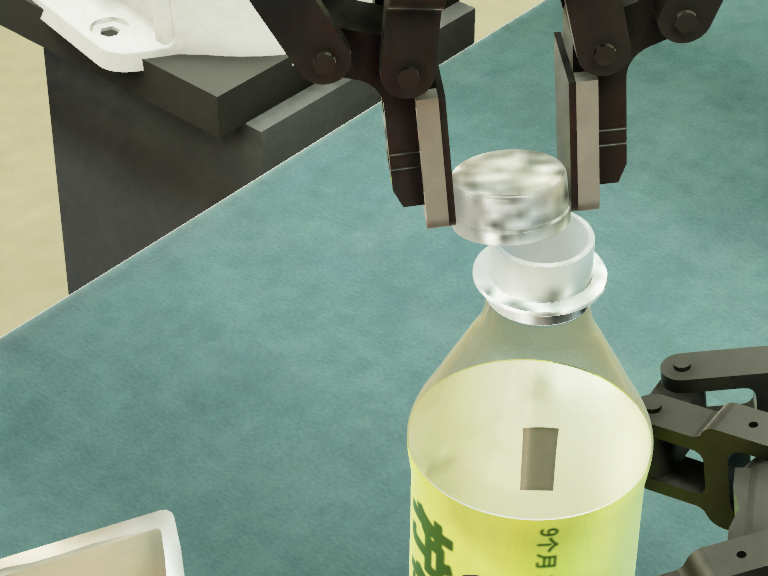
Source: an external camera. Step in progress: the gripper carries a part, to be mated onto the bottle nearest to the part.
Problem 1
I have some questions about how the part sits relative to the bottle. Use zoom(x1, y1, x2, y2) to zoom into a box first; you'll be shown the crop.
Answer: zoom(360, 50, 690, 380)
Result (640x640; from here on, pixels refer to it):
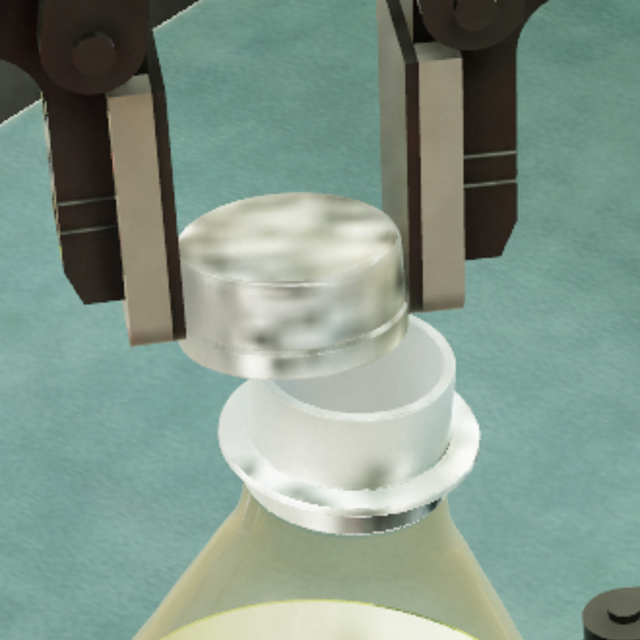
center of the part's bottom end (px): (292, 329)
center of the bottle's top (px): (353, 358)
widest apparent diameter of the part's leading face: 232 px
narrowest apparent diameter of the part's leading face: 101 px
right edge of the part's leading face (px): (409, 324)
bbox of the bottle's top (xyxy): [251, 300, 455, 418]
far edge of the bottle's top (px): (355, 299)
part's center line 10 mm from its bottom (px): (288, 254)
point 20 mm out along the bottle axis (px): (360, 220)
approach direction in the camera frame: [0.00, 0.80, 0.60]
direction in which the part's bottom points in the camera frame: [0.08, 0.88, 0.46]
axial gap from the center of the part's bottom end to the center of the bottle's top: 4.8 mm
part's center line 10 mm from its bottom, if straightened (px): (295, 260)
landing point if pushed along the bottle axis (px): (291, 362)
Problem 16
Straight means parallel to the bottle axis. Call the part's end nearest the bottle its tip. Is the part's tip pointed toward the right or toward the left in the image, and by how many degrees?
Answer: Toward the right, 5°
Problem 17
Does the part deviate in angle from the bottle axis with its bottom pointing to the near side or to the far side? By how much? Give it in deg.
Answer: 9 degrees to the near side
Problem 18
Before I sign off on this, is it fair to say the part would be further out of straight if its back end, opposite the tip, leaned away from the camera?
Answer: Yes
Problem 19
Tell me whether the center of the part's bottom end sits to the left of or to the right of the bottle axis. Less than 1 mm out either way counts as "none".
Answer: left
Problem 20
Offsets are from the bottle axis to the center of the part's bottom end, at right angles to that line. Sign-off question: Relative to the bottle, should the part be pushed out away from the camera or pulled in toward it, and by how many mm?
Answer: Out away from the camera, 1.3 mm
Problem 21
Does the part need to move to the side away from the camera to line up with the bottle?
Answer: Yes
